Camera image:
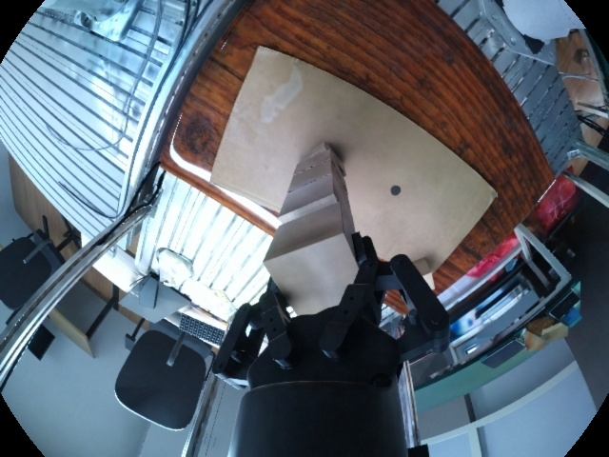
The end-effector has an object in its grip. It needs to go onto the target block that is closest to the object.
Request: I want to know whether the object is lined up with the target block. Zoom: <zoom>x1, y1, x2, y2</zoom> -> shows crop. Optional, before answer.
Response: <zoom>250, 160, 410, 320</zoom>
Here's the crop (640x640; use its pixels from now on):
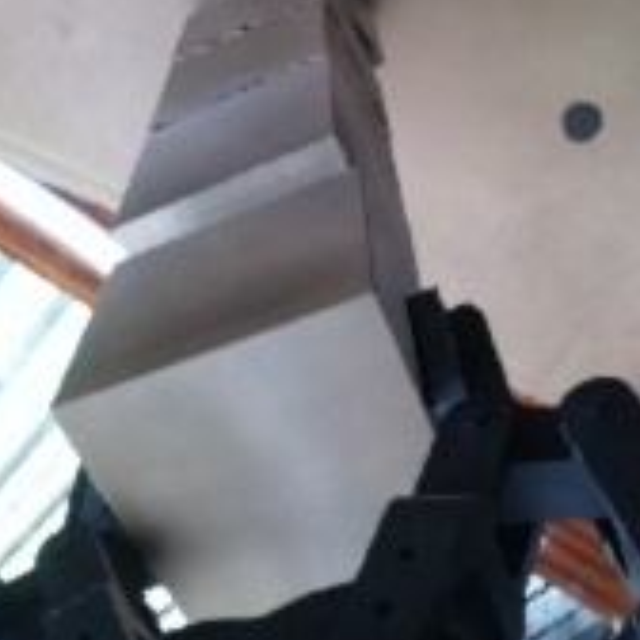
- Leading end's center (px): (288, 328)
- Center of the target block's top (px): (274, 286)
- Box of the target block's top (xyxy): [106, 132, 432, 413]
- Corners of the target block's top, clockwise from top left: (106, 229), (336, 132), (432, 339), (222, 413)
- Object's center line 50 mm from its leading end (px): (280, 461)
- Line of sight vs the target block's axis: 32.0°
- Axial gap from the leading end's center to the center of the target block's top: 18 mm
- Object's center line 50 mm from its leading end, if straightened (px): (284, 482)
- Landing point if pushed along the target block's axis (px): (289, 286)
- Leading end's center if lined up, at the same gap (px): (272, 328)
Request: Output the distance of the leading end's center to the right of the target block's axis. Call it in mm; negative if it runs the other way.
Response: +4
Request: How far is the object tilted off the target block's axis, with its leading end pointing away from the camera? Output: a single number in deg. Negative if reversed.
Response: +5.9
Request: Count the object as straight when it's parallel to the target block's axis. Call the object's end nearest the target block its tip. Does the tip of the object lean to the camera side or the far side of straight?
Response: It leans to the far side, by 5.9°.
